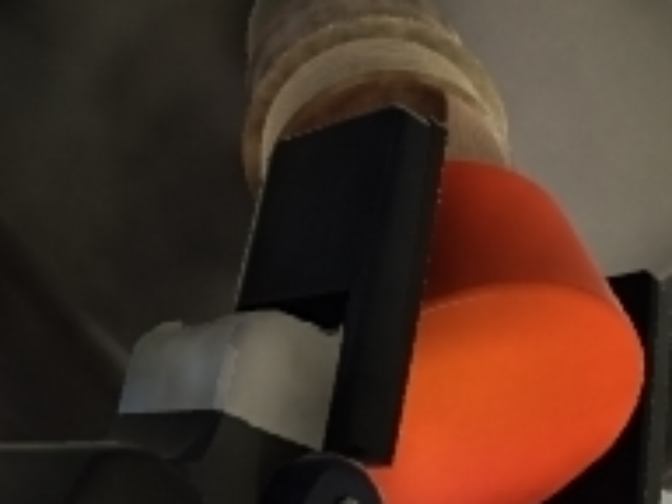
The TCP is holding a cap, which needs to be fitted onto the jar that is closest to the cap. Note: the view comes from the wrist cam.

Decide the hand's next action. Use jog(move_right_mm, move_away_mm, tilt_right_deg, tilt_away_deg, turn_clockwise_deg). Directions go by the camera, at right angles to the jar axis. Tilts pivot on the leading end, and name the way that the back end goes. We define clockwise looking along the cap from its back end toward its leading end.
jog(0.8, -2.3, -5, -20, 0)
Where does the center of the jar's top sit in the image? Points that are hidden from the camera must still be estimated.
(390, 194)
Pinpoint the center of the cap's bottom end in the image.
(413, 298)
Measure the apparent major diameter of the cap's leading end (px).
345 px
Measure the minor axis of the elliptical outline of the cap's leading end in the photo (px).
239 px
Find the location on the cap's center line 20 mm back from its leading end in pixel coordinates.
(461, 414)
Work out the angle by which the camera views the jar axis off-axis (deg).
21°
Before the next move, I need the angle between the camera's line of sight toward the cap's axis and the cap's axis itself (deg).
46°
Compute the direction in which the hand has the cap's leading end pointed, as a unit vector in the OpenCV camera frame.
[-0.31, -0.48, 0.82]
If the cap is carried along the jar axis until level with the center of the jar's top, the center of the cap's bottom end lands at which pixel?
(389, 209)
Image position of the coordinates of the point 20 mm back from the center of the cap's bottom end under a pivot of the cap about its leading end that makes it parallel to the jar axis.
(434, 375)
